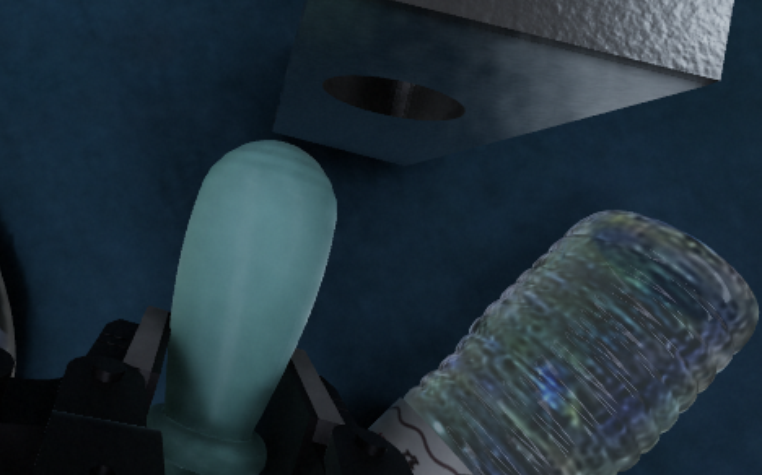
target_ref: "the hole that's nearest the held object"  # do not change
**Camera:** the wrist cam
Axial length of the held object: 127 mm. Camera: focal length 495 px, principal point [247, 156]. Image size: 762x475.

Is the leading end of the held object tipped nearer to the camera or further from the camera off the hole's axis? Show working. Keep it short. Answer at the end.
If it were straight, the held object would be seen about 82° from end-on
It's seen about 74° from end-on
Its back end leans 82 - 74 = 8° nearer to the camera, so its leading end points further from the camera
So: further
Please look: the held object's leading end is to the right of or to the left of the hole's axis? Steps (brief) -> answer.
Leading end at [284, 144], hole at [390, 99]
Gap along the axis ≈ 16.9 mm
Pushed straight in, it lands at [301, 77]
Its miss has a component of 92.3 px to the left
Scale that way ≈ 4.19 px/mm
Offset = 92.3 / 4.19 = 22.0 mm
So: left
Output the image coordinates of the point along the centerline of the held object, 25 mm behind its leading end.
[257, 246]
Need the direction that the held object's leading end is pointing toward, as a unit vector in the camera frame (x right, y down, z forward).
[0.26, -0.93, 0.24]
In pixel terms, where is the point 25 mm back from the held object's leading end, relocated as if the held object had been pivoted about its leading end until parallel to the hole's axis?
[258, 246]
